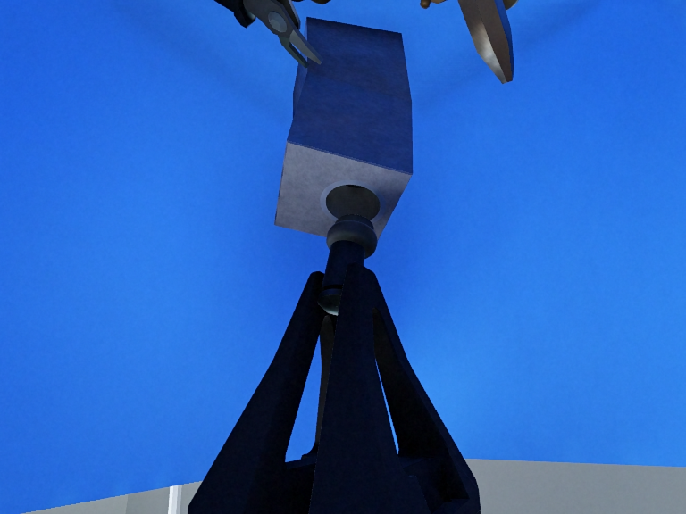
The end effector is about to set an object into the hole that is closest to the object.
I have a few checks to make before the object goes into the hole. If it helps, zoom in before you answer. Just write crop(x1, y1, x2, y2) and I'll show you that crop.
crop(280, 130, 420, 270)
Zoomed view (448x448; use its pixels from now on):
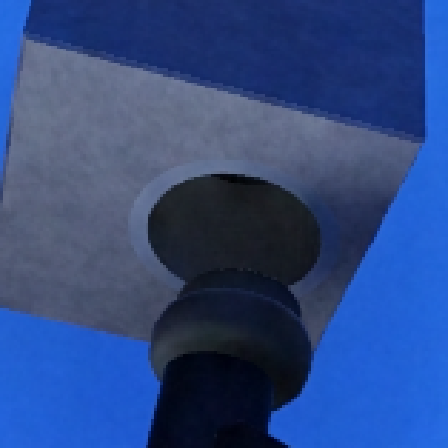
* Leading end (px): (239, 303)
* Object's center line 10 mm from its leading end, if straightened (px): (232, 368)
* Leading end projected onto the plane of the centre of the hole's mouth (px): (245, 251)
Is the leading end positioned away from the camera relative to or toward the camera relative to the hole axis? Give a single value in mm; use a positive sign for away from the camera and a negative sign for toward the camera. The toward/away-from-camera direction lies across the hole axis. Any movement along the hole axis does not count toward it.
2.1
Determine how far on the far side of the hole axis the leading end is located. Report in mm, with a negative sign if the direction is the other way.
2.1
